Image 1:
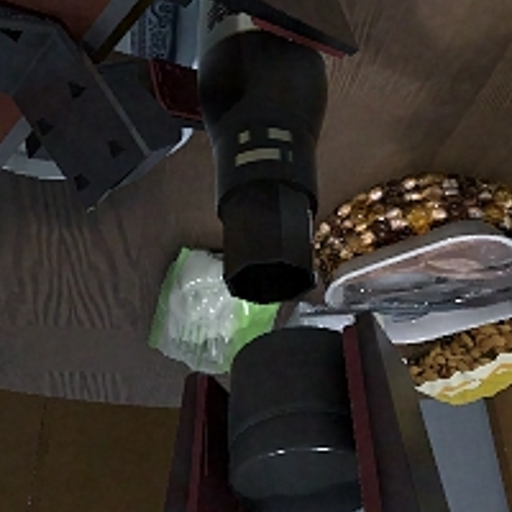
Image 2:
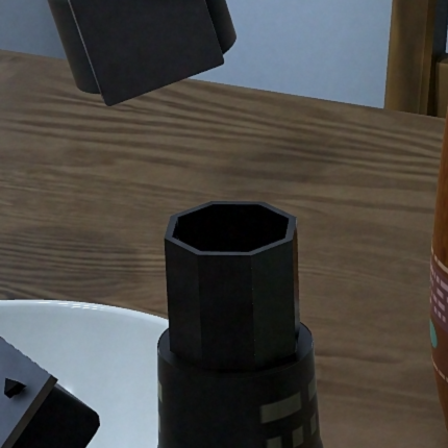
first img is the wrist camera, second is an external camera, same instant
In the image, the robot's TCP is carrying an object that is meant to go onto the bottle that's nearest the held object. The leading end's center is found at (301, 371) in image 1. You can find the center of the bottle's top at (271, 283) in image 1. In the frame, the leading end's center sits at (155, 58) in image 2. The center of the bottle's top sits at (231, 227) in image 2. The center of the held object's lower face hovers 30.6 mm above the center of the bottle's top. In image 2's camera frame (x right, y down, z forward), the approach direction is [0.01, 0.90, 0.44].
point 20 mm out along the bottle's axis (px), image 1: (273, 353)
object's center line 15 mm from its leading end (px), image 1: (305, 432)
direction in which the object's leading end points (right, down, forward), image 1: [-0.02, -0.67, 0.74]
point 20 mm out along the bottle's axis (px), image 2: (227, 129)
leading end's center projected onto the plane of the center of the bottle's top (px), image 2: (163, 209)
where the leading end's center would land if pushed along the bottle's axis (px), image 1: (293, 253)
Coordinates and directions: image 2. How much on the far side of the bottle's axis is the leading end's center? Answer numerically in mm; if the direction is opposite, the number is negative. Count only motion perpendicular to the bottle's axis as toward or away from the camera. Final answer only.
9.6
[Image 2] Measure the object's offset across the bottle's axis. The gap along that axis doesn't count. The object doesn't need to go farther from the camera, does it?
No, it doesn't.
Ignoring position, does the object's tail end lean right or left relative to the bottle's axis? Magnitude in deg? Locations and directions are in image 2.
left, 15°
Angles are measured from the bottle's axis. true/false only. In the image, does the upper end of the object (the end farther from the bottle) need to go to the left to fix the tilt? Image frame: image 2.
false
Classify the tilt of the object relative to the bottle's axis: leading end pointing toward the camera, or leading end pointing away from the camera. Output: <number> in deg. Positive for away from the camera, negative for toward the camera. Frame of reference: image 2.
-3
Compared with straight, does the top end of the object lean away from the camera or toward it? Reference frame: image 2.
away
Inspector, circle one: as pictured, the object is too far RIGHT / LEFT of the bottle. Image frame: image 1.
Right
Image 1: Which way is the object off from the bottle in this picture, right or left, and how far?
Right, 6.2 mm
